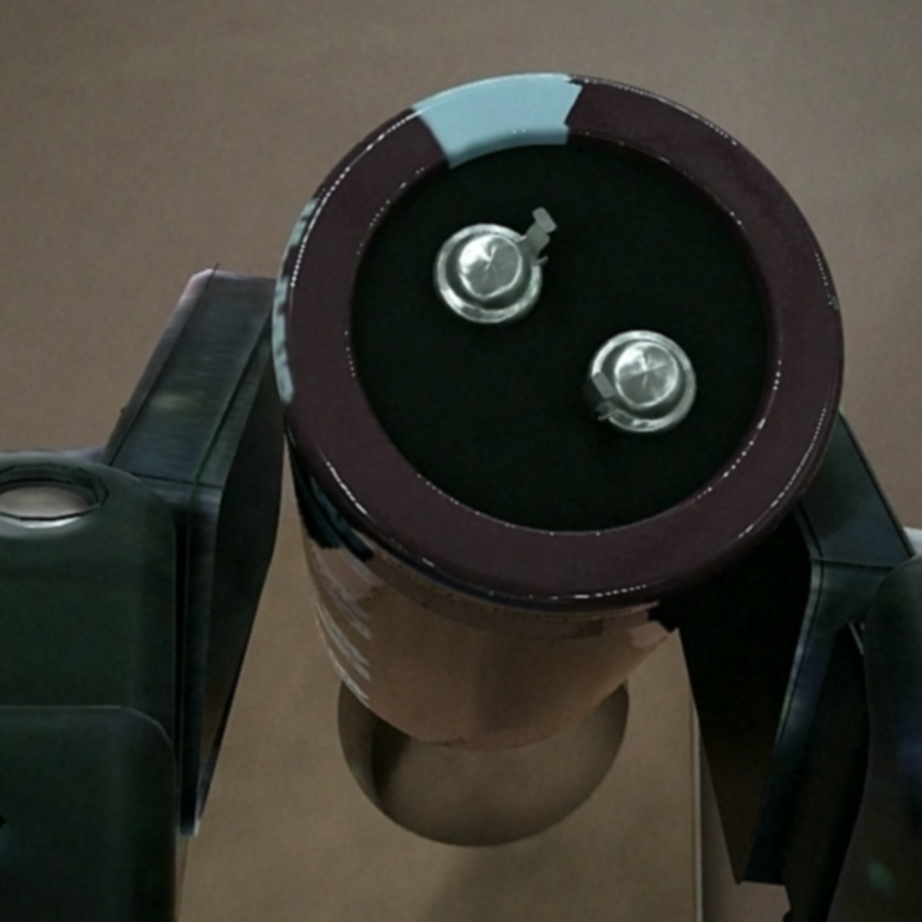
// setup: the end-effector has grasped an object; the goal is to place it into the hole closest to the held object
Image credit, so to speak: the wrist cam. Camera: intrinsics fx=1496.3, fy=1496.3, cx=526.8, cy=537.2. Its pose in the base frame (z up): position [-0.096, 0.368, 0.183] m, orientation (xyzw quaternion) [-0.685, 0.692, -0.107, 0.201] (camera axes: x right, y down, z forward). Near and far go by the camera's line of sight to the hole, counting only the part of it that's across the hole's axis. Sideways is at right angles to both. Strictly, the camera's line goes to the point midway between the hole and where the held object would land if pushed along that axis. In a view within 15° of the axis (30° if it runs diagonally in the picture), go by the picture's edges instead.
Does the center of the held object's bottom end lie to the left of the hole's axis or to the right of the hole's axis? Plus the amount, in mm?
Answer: 4.7 mm right

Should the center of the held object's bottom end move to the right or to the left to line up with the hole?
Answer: left

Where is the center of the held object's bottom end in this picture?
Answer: (481, 585)

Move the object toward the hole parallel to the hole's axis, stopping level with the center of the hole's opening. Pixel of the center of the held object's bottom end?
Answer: (532, 711)

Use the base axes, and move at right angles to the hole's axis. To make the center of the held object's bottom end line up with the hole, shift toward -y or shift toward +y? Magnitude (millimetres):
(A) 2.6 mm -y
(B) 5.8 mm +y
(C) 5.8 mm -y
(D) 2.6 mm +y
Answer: B

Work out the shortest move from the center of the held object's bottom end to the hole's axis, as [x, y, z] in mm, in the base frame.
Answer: [1.5, 5.8, 0.0]

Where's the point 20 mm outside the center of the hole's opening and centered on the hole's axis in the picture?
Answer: (450, 635)

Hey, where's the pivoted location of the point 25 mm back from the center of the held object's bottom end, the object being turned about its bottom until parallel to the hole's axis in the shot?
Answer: (428, 454)

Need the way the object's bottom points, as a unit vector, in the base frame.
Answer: [0.17, 0.23, -0.96]

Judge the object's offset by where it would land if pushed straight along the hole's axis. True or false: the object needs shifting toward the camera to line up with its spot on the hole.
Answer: False

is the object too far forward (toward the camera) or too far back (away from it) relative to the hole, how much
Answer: too far forward, 3.7 mm

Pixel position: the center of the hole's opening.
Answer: (481, 700)

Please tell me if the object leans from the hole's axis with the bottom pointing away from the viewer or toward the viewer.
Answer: away

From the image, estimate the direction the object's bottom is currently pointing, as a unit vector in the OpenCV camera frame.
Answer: [-0.10, 0.26, 0.96]

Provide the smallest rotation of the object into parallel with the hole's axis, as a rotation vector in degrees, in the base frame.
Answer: [-14, 10, 0]
